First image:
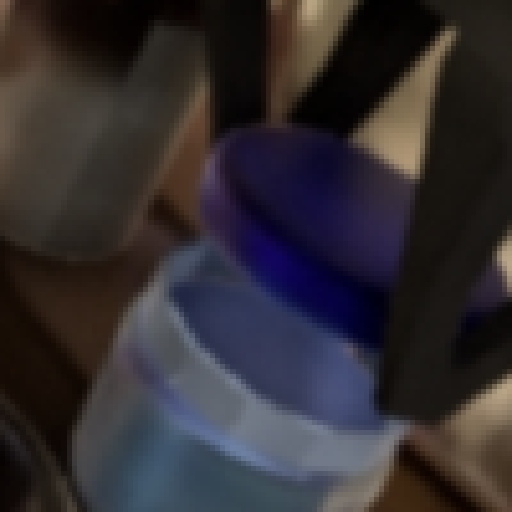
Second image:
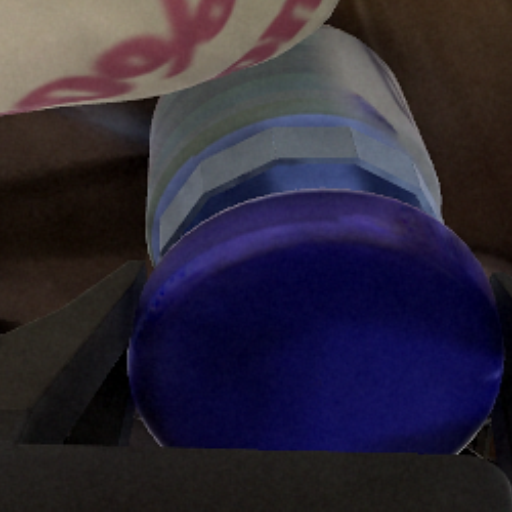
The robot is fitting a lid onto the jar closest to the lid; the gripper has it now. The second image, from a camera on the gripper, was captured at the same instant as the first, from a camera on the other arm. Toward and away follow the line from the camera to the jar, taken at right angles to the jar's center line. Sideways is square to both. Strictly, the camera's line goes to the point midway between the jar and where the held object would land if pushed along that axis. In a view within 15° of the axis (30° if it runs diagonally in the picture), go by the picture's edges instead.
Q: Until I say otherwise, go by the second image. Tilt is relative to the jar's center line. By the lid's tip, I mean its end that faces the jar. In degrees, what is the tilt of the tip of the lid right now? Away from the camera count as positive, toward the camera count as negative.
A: +2°
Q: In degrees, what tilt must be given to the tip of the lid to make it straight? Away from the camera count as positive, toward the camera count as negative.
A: -2°
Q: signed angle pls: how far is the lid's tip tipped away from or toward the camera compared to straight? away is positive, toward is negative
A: +2°
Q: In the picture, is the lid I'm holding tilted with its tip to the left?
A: No
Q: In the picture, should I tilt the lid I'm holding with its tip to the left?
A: Yes
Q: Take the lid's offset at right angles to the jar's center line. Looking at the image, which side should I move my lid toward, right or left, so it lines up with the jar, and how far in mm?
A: Left, 0.8 mm
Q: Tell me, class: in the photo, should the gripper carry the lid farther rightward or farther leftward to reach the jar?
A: It should carry it farther leftward.
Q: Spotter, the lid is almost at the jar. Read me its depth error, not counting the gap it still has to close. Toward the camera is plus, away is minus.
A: +3.5 mm
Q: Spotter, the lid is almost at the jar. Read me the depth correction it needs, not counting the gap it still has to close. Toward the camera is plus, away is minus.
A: -3.5 mm
